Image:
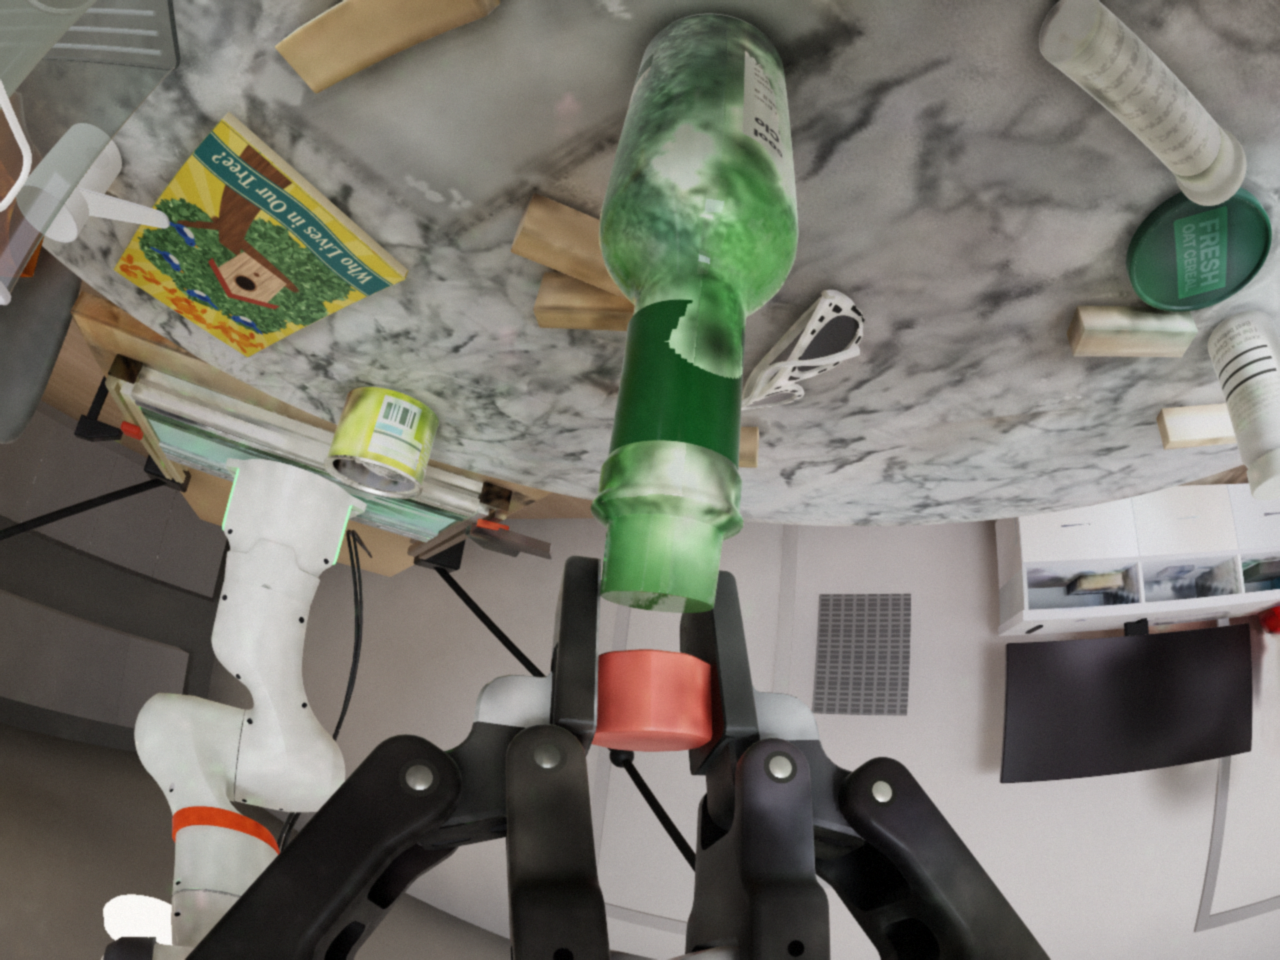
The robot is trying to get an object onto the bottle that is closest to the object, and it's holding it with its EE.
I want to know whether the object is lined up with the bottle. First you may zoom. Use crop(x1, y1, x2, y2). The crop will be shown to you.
crop(540, 560, 770, 790)
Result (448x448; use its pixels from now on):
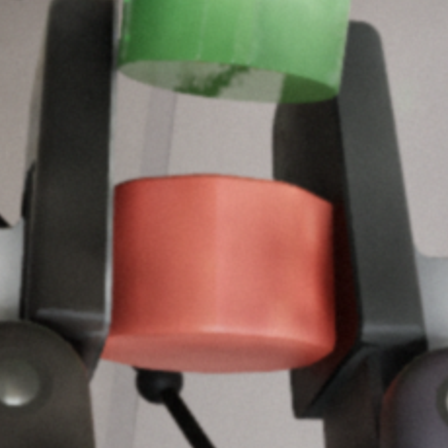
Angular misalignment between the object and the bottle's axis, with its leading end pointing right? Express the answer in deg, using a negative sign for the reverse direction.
-4.9
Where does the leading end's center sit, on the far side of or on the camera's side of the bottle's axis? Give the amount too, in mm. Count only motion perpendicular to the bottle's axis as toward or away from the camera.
8.8 mm to the far side
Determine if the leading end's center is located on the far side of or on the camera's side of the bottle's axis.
far side
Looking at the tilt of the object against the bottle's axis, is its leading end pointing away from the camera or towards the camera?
away
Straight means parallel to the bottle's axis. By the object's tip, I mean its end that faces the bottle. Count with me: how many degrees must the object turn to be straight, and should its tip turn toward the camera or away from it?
14.0 degrees, toward the camera.
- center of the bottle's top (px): [227, 84]
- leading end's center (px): [210, 210]
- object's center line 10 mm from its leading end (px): [207, 311]
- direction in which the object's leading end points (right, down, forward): [0.03, -0.82, 0.58]
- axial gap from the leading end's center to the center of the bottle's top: 11.2 mm
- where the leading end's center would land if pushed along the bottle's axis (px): [223, 98]
